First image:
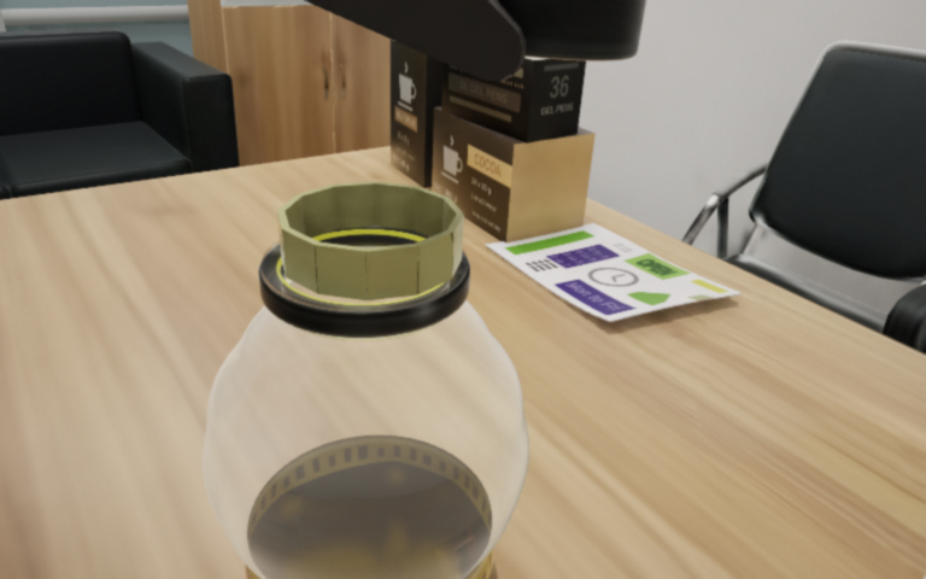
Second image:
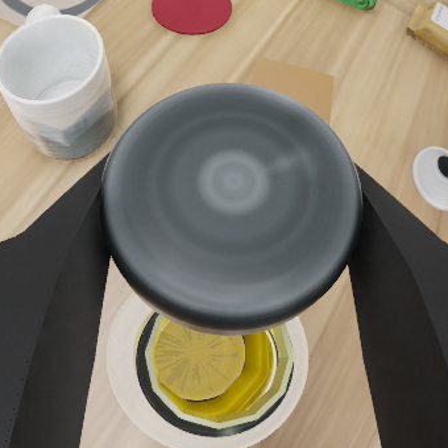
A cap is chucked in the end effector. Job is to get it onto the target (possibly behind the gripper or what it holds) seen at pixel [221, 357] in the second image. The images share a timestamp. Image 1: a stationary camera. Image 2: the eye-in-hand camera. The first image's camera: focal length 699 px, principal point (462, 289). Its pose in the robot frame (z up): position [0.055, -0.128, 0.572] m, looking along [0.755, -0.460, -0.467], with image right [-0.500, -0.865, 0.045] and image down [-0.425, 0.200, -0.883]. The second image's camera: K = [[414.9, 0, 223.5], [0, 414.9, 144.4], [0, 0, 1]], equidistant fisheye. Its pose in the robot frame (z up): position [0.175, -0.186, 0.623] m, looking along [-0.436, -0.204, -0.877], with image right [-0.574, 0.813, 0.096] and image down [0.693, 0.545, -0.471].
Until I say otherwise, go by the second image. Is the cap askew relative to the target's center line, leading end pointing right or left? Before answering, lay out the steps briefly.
Leading end at (229, 215)
10 mm back along its center line: (232, 191)
If it were straight, that would be at (236, 193)
The difference has a component of 4.0 px left
At about 6.71 px/mm, that's 4.0 / 6.71 = 0.6 mm
Its rear end leans asin(0.6 / 10) = 3° that way, so its leading end points right
So: right
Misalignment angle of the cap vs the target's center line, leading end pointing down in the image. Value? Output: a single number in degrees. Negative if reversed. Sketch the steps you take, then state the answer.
Leading end at (229, 215)
10 mm back along its center line: (232, 191)
If it were straight, that would be at (236, 193)
The difference has a component of 2.6 px up in the image
At about 6.26 px/mm, that's 2.6 / 6.26 = 0.4 mm
Its rear end leans asin(0.4 / 10) = 2° that way, so its leading end points down in the image
So: 2
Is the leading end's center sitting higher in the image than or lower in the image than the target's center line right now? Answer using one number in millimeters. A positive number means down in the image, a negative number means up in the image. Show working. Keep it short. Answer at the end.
Leading end at (229, 215), target at (221, 357)
Gap along the axis ≈ 33.9 mm
Pushed straight on, it lands at (214, 258)
Its miss has a component of 99.3 px up in the image
Scale that way ≈ 4.07 px/mm
Offset = 99.3 / 4.07 = 24.4 mm
So: -24.4
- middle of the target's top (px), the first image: (371, 212)
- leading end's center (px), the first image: (506, 38)
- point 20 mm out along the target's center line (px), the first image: (369, 107)
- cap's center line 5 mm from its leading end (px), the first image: (510, 4)
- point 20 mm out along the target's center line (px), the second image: (230, 359)
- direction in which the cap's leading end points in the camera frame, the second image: [-0.04, 0.51, 0.86]
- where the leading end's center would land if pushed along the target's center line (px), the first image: (492, 235)
